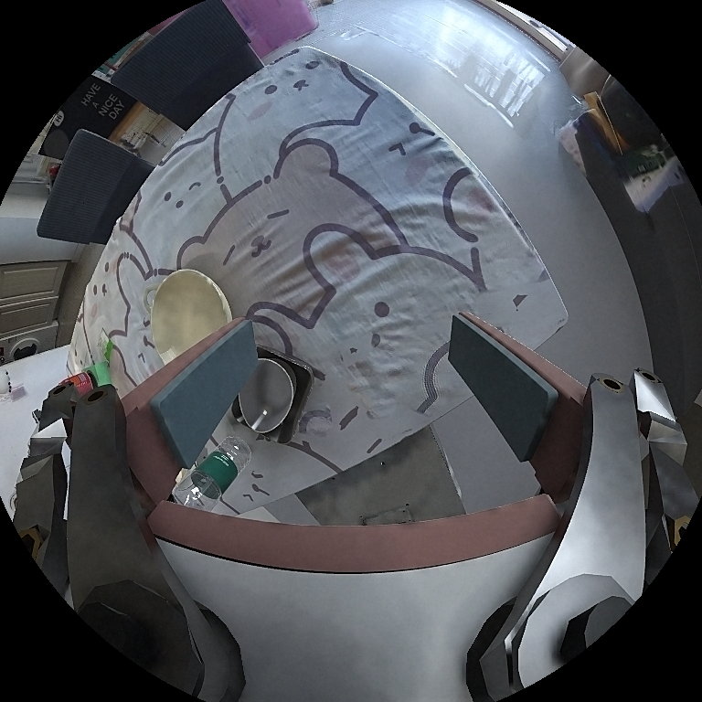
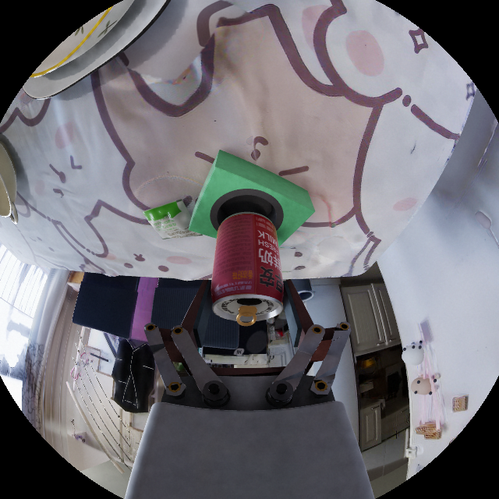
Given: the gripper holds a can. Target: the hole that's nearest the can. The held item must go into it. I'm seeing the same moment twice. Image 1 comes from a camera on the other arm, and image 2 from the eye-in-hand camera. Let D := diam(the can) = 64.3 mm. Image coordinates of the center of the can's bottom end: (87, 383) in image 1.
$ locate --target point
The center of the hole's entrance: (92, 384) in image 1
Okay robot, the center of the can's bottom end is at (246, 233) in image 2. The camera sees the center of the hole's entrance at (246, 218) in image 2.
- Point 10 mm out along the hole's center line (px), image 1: (89, 385)
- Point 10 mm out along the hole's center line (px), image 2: (246, 225)
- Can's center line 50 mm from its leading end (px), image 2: (247, 272)
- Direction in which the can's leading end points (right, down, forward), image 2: [-0.01, -0.78, 0.62]
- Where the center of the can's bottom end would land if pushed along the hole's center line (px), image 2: (246, 225)
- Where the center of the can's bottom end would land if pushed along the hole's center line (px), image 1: (91, 381)
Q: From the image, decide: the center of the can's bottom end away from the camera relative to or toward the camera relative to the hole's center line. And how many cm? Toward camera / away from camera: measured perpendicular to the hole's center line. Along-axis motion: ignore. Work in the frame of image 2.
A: Away, 1.01 cm
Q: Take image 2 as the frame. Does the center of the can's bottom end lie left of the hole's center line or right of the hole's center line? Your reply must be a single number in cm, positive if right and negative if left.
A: 0.00
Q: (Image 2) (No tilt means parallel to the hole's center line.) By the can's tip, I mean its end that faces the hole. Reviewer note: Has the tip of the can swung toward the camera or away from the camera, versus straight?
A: The tip has swung 2° away from the camera.
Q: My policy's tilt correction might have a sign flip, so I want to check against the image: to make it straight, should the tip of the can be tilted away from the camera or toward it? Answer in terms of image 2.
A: The tip should be tilted toward the camera.
